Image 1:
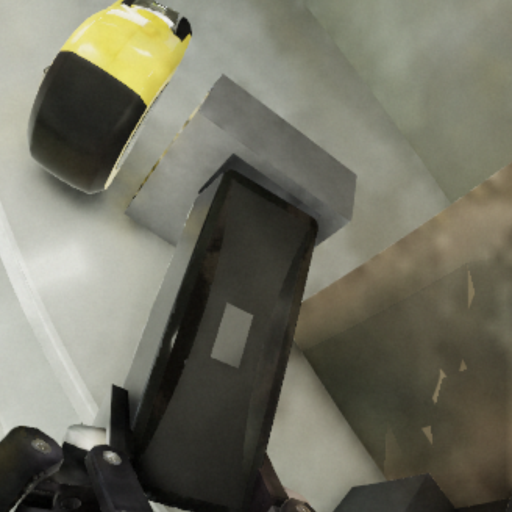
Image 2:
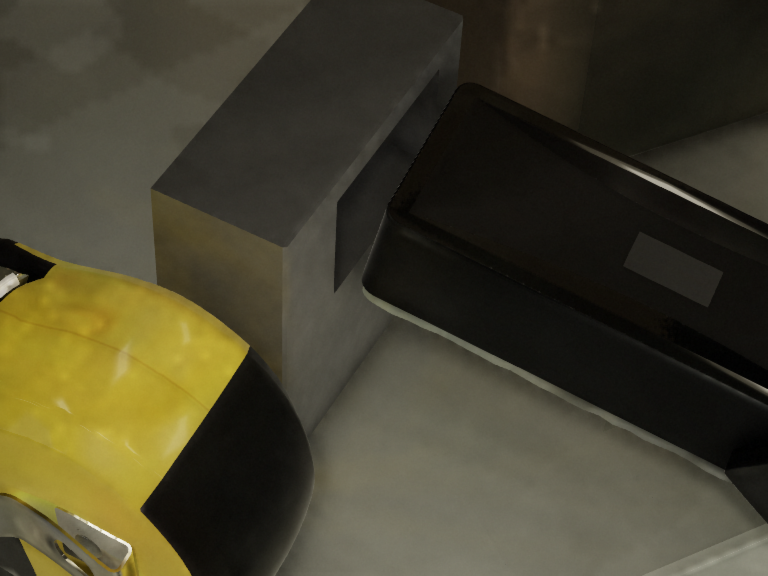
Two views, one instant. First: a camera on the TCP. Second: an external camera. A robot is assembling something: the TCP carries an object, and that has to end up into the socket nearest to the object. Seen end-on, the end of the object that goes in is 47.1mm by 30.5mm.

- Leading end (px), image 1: (256, 207)
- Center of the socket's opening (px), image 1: (258, 204)
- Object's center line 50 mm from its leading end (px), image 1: (223, 313)
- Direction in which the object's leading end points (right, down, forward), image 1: [0.20, -0.76, 0.61]
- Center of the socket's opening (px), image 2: (386, 181)
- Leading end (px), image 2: (407, 184)
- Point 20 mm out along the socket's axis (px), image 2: (464, 214)
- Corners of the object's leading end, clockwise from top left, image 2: (460, 78), (430, 159), (353, 291), (381, 212)
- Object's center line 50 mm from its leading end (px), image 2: (607, 283)
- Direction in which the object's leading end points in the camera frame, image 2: [-0.89, -0.44, 0.08]
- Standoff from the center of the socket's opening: 6 mm
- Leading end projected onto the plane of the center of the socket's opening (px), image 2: (384, 174)
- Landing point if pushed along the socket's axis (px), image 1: (259, 198)
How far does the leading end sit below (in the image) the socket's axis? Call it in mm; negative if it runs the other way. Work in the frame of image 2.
-1
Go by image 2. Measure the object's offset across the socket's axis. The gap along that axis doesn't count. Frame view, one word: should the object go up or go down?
down
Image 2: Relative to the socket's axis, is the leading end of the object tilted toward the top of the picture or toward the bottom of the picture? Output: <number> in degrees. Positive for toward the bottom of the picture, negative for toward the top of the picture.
-3
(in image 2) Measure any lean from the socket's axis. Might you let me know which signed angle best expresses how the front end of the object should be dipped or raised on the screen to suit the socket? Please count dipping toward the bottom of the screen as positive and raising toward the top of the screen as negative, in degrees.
+3°
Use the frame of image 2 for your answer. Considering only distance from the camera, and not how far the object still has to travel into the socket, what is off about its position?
It is too close to the camera
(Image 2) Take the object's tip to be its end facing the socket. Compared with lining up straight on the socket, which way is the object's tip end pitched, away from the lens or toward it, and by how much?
Toward the lens, 11°
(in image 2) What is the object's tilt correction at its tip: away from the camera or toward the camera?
The tip needs 11° away from the camera.
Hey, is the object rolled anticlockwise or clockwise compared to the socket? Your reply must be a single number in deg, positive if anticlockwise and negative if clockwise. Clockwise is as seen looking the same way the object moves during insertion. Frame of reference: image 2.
0
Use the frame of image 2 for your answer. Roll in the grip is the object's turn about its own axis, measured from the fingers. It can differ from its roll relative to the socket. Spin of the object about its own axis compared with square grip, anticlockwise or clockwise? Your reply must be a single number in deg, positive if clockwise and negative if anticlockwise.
1
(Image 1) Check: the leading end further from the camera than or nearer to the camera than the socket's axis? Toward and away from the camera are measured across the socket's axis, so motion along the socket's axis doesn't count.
Nearer
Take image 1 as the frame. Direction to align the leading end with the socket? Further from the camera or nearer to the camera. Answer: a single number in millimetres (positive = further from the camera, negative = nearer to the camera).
4
